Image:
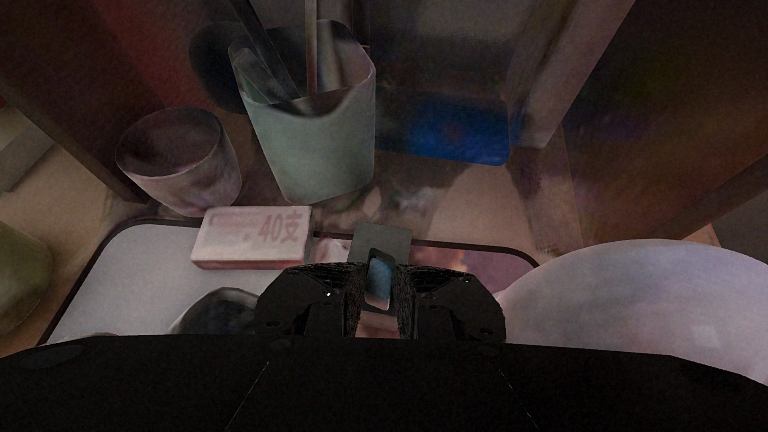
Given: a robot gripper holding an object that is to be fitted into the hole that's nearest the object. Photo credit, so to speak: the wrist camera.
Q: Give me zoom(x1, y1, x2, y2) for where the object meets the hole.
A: zoom(250, 220, 440, 410)
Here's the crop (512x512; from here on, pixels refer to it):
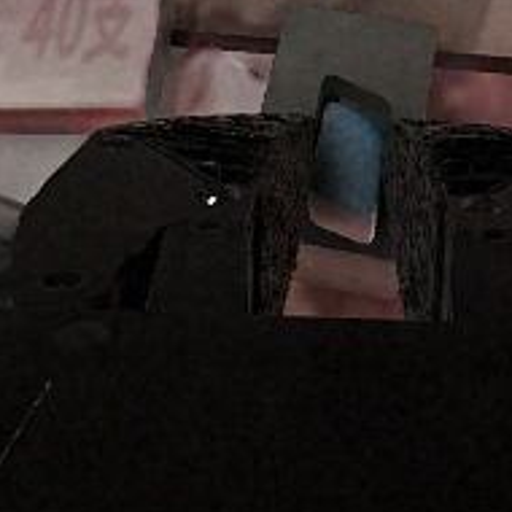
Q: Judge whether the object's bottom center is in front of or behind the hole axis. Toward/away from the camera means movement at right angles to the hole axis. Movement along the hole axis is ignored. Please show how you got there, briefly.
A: Bottom at [348, 190], hole at [351, 133]
Gap along the axis ≈ 6.2 mm
Pushed straight in, it lands at [348, 200]
Its miss has a component of 67.1 px toward the viewer
Scale that way ≈ 4.76 px/mm
Offset = 67.1 / 4.76 = 14.1 mm
Answer: In front
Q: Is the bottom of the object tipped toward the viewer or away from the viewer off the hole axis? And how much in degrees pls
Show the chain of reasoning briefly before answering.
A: If it were straight, the object would be seen about 19° from end-on
It's seen about 23° from end-on
Its top leans 23 - 19 = 4° away from the viewer, so its bottom points toward the viewer
Answer: Toward, 4°
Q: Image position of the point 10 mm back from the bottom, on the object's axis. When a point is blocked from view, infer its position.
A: [349, 168]
